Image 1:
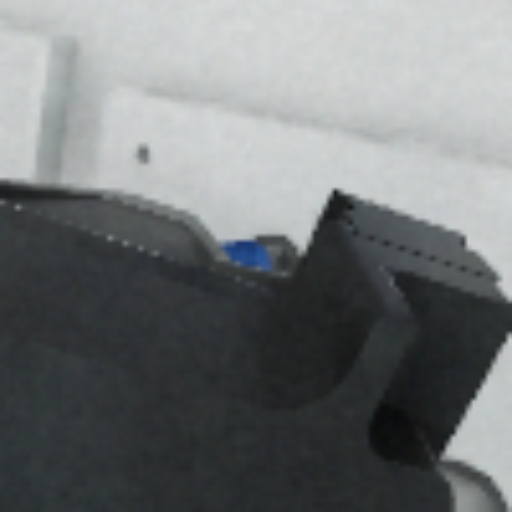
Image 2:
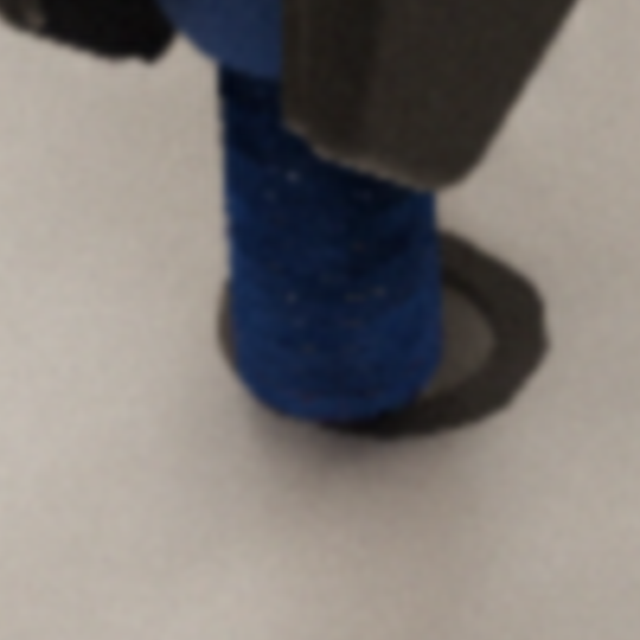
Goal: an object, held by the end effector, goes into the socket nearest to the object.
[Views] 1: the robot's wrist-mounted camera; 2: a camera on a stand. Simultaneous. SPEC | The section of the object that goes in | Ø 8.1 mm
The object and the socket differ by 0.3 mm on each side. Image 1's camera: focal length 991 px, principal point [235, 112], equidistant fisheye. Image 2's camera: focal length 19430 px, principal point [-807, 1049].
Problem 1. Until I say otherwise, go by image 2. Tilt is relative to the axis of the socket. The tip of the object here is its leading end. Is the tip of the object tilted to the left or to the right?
The tip is tilted to the right.
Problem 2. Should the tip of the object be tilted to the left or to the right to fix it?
The tip should be tilted to the left.
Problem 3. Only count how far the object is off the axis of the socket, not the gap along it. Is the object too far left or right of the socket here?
left
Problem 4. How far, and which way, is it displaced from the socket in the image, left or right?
1.6 mm left
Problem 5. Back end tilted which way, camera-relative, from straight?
Toward the camera.
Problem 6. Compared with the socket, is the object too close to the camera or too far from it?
Too close
